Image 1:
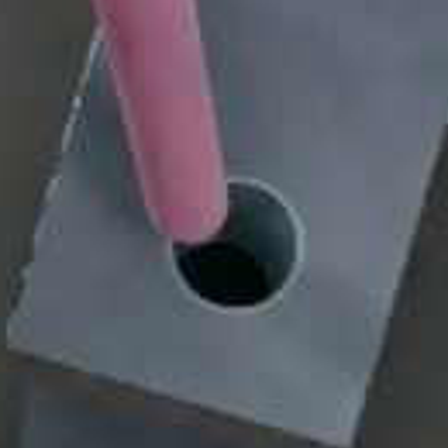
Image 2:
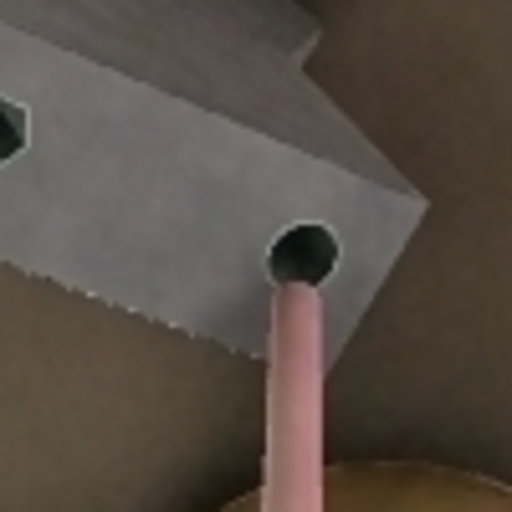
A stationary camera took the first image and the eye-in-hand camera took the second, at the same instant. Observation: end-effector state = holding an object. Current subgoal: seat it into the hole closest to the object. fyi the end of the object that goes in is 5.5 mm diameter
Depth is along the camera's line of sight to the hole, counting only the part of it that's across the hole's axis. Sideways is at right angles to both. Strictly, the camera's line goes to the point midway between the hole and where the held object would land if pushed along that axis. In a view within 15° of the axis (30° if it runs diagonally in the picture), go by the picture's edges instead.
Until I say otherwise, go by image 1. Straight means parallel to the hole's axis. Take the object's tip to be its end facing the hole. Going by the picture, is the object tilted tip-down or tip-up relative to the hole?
tip-down
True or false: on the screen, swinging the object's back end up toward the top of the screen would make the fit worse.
True
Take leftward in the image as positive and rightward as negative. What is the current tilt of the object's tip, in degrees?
-7°
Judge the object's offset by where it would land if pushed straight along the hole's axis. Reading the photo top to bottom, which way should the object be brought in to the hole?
Toward the bottom
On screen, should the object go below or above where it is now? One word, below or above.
below
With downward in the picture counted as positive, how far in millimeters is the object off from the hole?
-1.5 mm
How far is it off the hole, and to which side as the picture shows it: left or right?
3.1 mm to the left
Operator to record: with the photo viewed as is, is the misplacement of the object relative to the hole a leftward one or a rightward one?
Leftward
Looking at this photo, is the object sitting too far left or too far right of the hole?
It's sitting too far left.
